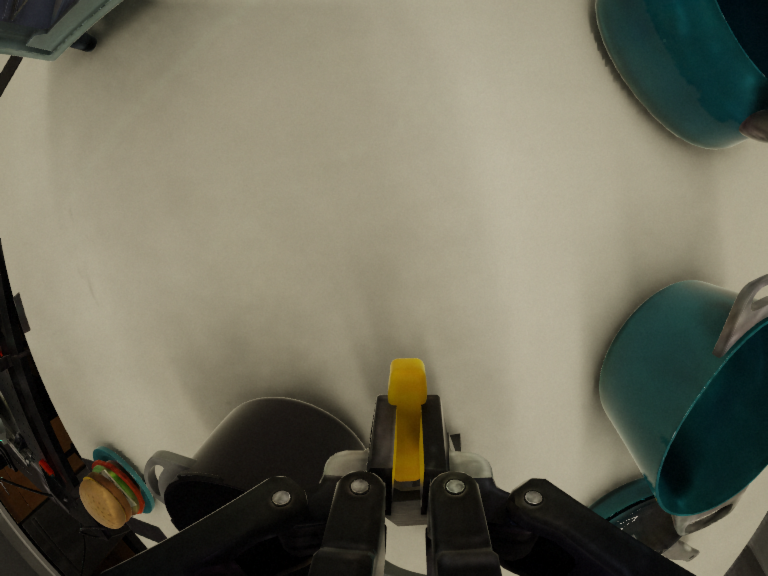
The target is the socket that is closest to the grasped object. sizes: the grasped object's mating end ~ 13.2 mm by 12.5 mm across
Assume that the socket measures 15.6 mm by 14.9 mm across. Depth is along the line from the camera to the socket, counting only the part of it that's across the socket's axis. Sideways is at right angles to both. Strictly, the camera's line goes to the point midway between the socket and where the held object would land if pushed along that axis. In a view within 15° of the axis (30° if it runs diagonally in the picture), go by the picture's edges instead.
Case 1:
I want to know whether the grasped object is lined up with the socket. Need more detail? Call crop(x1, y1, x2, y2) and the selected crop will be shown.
crop(330, 360, 470, 500)
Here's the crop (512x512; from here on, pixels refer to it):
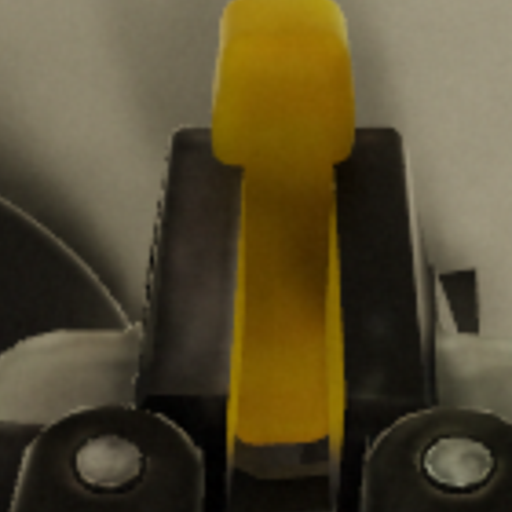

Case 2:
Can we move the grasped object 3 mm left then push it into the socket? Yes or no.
No. That move goes the wrong way. Swing the grasped object's rear end 22° left and 10° closer to the camera, pivoting on its leading end. Twist it 4° clockwise, as seen from its rear end. Move the grasped object 3 mm right. Then guide it straight in.

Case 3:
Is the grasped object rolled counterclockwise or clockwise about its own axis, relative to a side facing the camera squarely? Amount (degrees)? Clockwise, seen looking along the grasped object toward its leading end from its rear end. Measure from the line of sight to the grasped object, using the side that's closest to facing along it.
Counterclockwise, 2°
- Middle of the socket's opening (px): (304, 404)
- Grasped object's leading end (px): (279, 417)
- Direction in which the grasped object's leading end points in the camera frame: [0.03, 0.95, 0.32]
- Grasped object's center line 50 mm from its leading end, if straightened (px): (125, 206)
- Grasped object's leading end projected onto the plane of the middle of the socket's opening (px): (283, 422)
